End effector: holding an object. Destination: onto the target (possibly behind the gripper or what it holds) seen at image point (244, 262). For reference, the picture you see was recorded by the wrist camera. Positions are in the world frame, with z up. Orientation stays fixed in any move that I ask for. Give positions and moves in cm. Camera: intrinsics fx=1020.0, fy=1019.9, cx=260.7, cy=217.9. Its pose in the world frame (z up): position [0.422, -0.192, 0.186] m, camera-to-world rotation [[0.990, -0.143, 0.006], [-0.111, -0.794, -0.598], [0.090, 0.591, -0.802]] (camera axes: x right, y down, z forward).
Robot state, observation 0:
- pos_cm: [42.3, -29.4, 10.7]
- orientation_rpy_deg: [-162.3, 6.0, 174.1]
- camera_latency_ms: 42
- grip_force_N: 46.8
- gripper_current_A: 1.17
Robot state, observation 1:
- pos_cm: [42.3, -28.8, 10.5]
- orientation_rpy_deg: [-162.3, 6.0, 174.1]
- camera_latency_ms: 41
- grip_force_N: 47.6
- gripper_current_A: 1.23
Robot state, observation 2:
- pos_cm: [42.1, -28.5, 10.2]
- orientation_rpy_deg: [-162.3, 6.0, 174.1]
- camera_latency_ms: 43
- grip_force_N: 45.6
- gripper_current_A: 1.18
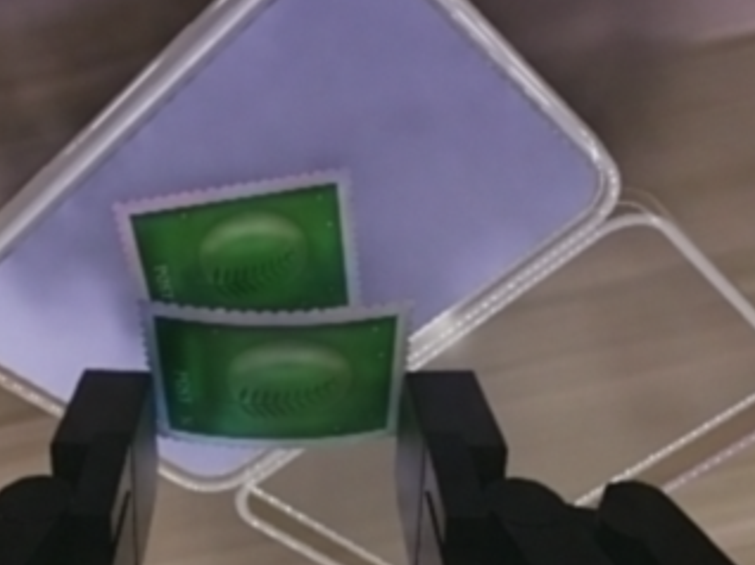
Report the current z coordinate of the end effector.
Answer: 10.2
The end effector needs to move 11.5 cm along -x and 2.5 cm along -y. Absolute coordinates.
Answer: [30.6, -31.0, 10.2]
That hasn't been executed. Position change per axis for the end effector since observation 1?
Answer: [-0.2, 0.3, -0.3]
